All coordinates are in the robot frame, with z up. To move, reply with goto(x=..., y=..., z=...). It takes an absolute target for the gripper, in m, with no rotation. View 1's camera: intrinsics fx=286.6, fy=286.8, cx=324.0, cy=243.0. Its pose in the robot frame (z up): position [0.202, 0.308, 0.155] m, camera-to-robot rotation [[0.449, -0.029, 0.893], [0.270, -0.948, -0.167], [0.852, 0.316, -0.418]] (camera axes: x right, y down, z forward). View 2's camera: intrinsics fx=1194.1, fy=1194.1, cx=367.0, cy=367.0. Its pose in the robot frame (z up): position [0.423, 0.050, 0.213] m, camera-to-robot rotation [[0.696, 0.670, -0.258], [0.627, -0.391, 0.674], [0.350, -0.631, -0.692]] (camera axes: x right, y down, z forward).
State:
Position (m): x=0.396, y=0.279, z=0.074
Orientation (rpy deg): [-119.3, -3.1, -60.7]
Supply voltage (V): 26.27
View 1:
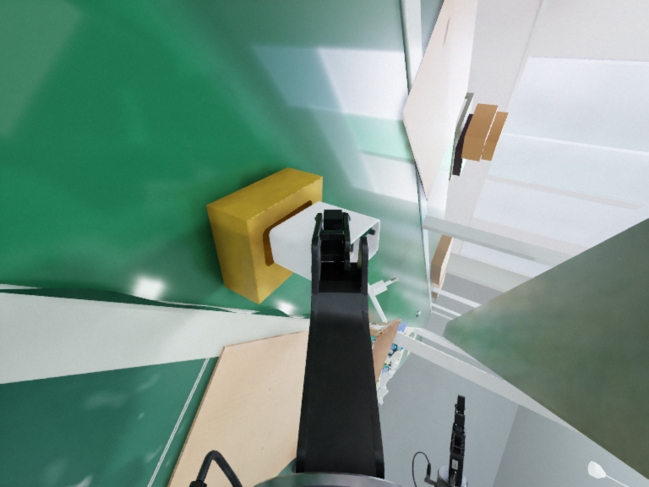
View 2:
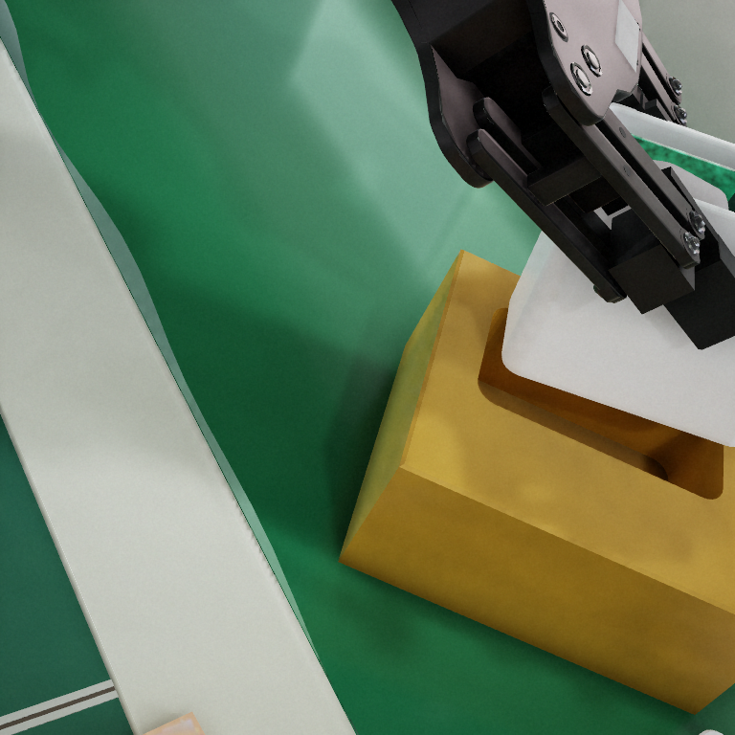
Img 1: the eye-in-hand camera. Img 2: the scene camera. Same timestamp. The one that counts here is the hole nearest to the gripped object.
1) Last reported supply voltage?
26.27 V
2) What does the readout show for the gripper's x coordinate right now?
0.396
